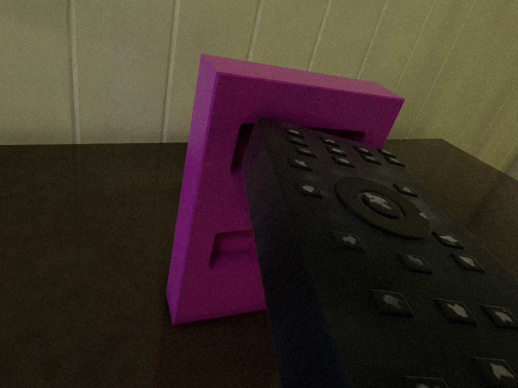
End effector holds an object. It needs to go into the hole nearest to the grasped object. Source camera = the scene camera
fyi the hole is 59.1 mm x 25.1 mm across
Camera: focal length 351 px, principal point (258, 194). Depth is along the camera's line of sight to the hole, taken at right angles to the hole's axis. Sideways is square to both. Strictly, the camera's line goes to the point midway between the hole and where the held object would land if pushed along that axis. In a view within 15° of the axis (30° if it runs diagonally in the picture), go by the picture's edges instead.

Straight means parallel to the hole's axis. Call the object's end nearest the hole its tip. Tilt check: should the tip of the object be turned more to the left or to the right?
left

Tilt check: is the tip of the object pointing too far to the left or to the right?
right
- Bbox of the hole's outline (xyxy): [227, 120, 367, 180]
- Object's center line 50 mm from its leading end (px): (362, 238)
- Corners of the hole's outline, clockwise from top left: (241, 120), (367, 131), (346, 180), (227, 179)
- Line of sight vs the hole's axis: 41 deg
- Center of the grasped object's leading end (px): (315, 157)
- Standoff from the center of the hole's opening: 7.3 mm

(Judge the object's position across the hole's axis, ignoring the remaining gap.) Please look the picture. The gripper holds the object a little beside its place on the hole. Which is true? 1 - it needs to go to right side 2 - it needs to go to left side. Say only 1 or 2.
2

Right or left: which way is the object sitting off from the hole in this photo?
right
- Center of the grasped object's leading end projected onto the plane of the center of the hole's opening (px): (307, 148)

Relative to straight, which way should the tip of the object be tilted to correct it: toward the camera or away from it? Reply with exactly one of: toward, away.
toward

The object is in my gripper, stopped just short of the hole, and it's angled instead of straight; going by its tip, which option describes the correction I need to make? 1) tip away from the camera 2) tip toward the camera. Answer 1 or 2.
2
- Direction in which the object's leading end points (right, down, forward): [-0.13, -0.54, 0.83]

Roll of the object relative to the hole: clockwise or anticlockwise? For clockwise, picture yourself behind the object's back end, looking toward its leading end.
Clockwise
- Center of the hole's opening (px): (300, 154)
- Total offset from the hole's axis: 3.6 mm
